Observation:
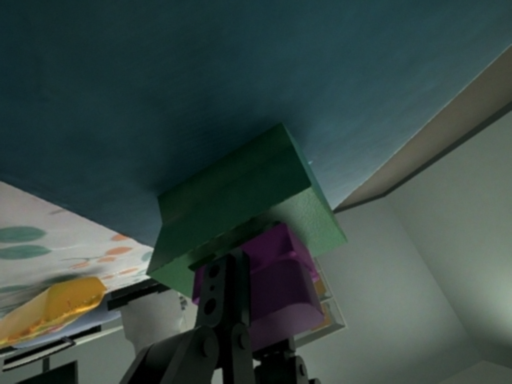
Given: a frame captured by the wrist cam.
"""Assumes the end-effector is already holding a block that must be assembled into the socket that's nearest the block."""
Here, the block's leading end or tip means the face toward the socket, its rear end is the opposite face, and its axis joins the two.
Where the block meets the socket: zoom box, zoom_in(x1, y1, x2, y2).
zoom_in(150, 150, 350, 350)
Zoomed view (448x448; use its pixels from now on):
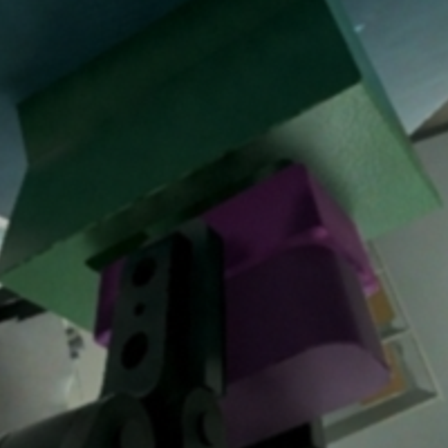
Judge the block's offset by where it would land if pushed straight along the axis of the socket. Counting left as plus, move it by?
3.4 mm
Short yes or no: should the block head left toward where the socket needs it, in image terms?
Yes
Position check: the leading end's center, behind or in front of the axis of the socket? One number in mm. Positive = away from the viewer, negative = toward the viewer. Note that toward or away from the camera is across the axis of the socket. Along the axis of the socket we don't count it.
-0.8
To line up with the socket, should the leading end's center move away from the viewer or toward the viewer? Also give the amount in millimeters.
Away, 0.8 mm
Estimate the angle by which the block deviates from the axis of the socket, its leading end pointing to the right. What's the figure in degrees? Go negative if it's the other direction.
-1.8
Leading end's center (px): [228, 249]
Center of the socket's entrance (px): [215, 244]
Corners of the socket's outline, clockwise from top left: [80, 262], [287, 155], [350, 227], [160, 313]
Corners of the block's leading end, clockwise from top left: [97, 271], [300, 159], [358, 226], [172, 318]
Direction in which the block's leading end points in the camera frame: [-0.11, -0.59, 0.80]
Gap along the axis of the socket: 2.3 mm
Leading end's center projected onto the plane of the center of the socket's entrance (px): [228, 241]
